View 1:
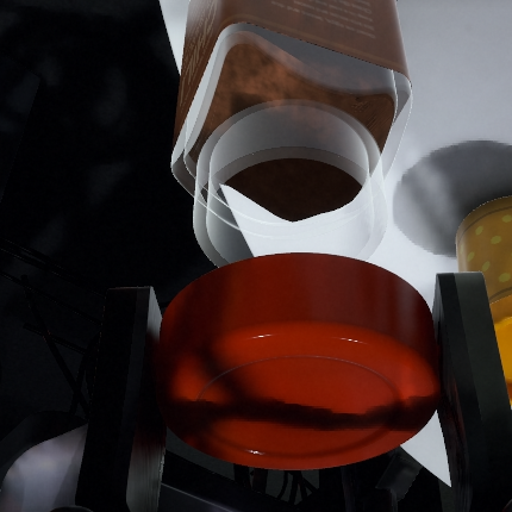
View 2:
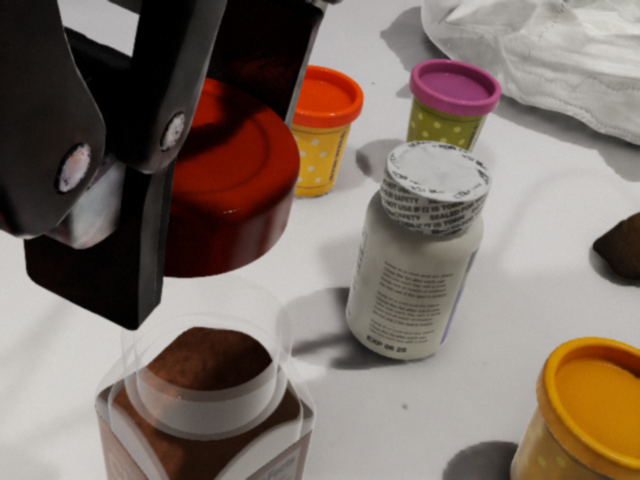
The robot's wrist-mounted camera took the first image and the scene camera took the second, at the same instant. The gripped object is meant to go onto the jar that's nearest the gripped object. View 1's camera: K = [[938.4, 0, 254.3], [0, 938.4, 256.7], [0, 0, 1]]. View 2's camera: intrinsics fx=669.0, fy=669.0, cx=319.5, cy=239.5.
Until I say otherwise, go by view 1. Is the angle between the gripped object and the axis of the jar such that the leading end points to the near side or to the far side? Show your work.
If it were straight, the gripped object would be seen about 50° from end-on
It's seen about 57° from end-on
Its tail end leans 57 - 50 = 7° to the far side, so its leading end points to the near side
So: near side

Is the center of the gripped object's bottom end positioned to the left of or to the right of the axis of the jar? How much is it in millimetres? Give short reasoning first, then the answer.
Leading end at (295, 335), jar at (290, 223)
Gap along the axis ≈ 35.1 mm
Pushed straight on, it lands at (291, 192)
Its miss has a component of 2.0 px right
Scale that way ≈ 5.21 px/mm
Offset = 2.0 / 5.21 = 0.4 mm
So: 0.4 mm right

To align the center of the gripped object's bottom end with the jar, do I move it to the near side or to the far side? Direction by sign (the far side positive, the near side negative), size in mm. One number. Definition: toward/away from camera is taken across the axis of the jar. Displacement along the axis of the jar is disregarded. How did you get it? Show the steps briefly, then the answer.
View 1: leading end at (295, 335), jar at (290, 223)
View 2: leading end at (176, 193), jar at (208, 329)
Let g be the gap along the axis, d the offset away from view 1's camera, and s the offset to the right in view 1
s ≈ 0.4 mm
In view 1 it looks 18.2 mm out along the axis: 0.69 g + 0.73 d = 18.2
In view 2 it looks 26.1 mm out along the axis: 0.65 g - 0.37 d + 0.66 s = 26.1
Solving: g = 35.1 mm, d = -8.2 mm
So: 8.2
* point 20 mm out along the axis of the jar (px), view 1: (292, 300)
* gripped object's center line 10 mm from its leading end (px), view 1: (297, 389)
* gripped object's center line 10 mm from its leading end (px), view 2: (181, 152)
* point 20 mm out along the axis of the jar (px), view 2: (210, 265)
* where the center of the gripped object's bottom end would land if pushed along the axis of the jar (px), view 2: (178, 314)
